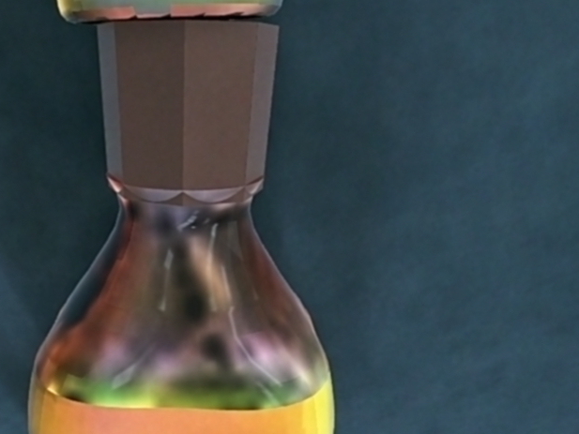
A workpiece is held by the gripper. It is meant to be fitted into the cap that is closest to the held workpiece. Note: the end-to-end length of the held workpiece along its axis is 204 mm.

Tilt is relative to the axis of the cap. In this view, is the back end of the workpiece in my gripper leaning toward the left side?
Yes
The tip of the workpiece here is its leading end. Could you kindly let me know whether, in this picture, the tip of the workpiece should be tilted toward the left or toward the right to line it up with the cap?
The tip should be tilted toward the left.
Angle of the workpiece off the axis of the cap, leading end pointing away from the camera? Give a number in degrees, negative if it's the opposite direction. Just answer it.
+1
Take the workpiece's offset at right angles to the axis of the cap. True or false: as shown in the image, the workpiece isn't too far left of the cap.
True
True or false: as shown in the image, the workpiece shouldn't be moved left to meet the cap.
False
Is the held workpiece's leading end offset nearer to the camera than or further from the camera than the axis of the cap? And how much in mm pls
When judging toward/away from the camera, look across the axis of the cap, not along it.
Unclear from this view: probably between 7 mm nearer and 10 mm further. A closer look or another angle would help.
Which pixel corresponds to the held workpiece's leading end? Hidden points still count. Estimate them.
x=187, y=25
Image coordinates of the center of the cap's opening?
x=171, y=19
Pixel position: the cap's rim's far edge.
x=172, y=22
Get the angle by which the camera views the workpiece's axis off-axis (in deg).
88°
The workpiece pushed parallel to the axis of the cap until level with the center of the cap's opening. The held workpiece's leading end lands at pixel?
x=187, y=19
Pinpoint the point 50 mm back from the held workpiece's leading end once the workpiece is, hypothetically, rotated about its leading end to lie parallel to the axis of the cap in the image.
x=191, y=321
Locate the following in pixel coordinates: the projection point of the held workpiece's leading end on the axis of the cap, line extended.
x=171, y=25
